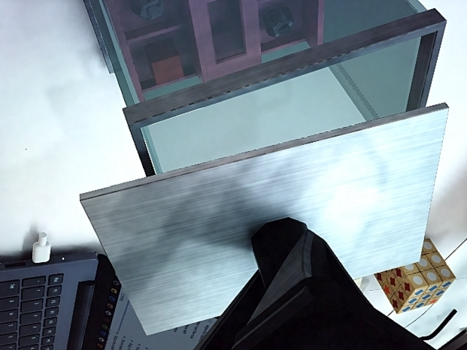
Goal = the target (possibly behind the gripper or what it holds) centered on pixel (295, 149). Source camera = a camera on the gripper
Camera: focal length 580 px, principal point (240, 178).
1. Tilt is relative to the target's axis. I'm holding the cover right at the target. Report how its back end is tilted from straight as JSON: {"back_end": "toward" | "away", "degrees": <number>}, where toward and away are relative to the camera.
{"back_end": "toward", "degrees": 7.9}
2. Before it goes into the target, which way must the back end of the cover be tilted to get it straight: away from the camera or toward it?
The back end must be tilted 7.9° away from the camera.
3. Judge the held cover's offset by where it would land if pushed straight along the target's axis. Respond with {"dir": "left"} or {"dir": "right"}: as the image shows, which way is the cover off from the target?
{"dir": "left"}
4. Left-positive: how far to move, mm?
-19.7 mm
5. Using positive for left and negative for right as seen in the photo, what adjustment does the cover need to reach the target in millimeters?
-19.7 mm
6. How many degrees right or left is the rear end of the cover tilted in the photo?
4.6° left.
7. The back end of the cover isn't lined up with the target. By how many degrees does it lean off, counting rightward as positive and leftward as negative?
-4.6°
